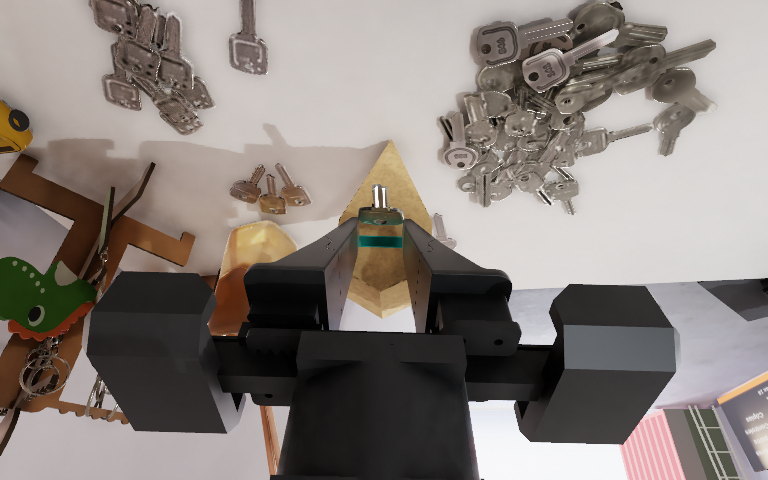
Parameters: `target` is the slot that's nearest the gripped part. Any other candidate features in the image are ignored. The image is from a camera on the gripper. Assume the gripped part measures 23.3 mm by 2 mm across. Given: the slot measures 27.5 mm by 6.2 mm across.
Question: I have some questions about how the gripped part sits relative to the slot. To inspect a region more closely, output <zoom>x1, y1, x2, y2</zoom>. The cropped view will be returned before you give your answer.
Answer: <zoom>290, 100, 460, 270</zoom>
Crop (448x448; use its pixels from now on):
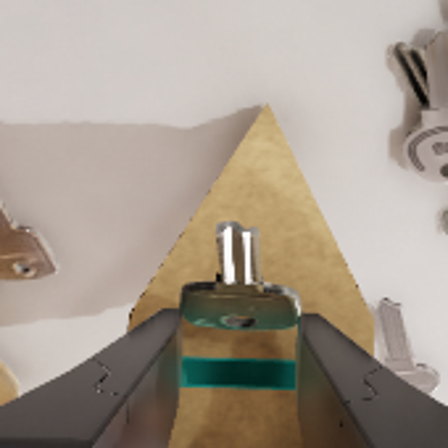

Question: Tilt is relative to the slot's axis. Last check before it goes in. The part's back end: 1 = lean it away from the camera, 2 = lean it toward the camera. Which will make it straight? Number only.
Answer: 1

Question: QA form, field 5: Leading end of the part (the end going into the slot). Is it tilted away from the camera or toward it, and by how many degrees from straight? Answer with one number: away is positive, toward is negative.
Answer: 16°

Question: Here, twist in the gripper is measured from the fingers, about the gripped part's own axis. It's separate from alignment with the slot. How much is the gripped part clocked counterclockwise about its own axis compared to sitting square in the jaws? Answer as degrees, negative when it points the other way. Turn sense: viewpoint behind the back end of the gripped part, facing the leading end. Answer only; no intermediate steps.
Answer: -2

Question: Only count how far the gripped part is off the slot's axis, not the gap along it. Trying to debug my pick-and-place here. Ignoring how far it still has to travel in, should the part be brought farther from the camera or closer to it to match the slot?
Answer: Closer

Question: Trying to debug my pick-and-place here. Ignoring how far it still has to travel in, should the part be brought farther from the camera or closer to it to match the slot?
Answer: Closer
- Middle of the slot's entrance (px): [246, 373]
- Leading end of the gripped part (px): [241, 326]
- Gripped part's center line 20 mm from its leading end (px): [238, 289]
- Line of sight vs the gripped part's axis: 20 degrees
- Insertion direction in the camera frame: [0.04, 0.56, 0.83]
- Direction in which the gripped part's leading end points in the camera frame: [0.02, 0.31, 0.95]

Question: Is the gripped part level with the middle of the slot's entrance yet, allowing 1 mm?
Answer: No
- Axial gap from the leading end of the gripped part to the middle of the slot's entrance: 13.6 mm
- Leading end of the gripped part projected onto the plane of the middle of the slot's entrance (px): [244, 365]
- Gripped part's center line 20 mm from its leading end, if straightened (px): [236, 262]
